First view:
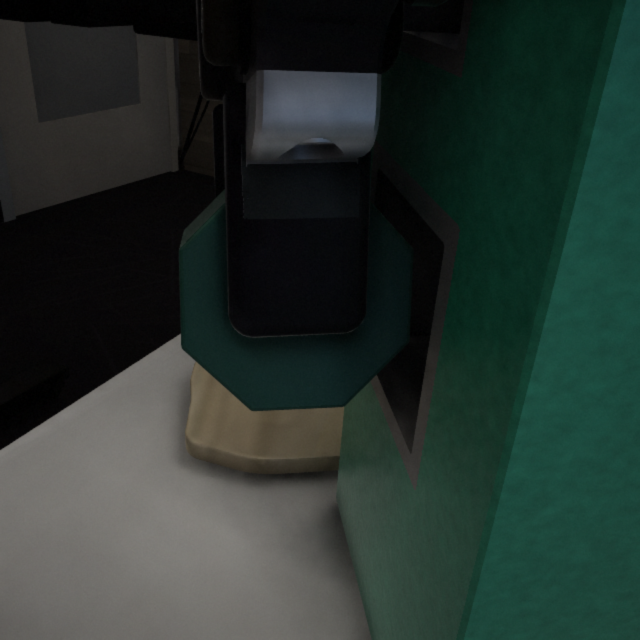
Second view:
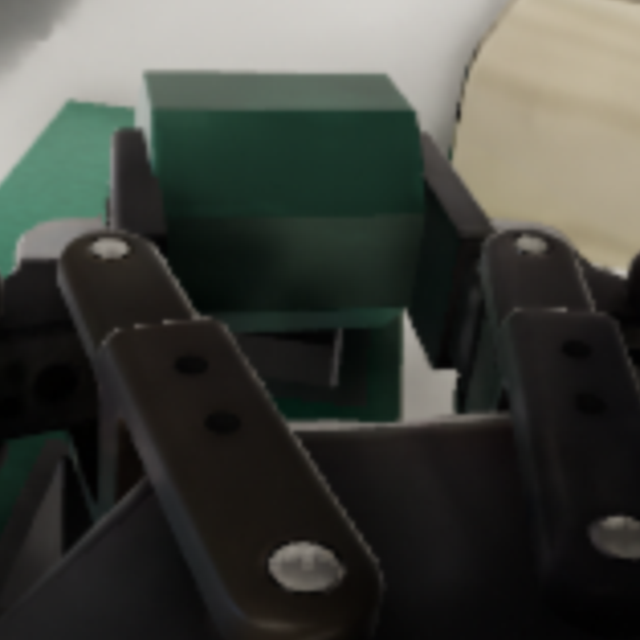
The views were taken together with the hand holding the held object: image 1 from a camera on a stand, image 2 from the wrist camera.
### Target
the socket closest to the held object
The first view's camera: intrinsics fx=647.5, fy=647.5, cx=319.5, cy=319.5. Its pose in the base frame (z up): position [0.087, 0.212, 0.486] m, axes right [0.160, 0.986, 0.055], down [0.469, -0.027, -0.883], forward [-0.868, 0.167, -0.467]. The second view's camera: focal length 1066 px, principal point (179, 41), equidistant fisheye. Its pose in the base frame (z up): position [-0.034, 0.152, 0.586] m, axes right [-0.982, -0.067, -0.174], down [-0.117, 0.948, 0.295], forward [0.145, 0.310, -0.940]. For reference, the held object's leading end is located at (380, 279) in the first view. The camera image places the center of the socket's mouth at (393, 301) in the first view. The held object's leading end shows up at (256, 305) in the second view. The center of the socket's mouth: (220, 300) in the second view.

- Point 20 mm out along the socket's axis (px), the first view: (289, 303)
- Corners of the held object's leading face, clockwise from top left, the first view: (357, 224), (415, 240), (410, 351), (355, 307)
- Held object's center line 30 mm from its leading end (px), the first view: (227, 280)
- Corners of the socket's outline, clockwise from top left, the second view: (127, 228), (348, 260), (336, 387), (67, 344)
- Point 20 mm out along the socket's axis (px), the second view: (230, 194)
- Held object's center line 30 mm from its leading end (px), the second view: (273, 140)
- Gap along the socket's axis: 1.2 mm
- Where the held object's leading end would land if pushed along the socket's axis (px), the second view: (256, 310)
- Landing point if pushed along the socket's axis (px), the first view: (386, 279)
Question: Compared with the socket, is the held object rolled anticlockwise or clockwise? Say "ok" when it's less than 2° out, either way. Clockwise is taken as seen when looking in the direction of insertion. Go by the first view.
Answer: Anticlockwise
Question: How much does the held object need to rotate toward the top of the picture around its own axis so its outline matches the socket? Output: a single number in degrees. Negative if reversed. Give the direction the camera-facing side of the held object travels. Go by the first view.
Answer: -16.7
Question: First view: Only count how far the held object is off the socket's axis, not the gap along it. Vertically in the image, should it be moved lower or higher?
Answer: Lower
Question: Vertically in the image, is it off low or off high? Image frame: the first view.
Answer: High
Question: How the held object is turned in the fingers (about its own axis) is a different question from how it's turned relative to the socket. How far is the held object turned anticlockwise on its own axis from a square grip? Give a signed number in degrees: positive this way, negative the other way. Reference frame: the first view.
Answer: 2.0
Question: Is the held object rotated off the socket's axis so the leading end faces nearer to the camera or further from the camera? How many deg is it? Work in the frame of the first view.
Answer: Further, 0.9°
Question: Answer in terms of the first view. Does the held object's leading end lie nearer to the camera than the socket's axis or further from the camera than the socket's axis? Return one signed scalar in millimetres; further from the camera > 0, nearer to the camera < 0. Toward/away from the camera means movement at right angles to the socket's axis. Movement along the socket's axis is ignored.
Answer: 4.9
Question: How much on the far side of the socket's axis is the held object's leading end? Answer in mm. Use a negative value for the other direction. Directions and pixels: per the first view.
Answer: 4.9
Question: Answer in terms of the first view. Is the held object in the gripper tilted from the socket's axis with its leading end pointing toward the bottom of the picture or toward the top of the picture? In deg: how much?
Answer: Down, 0.4°
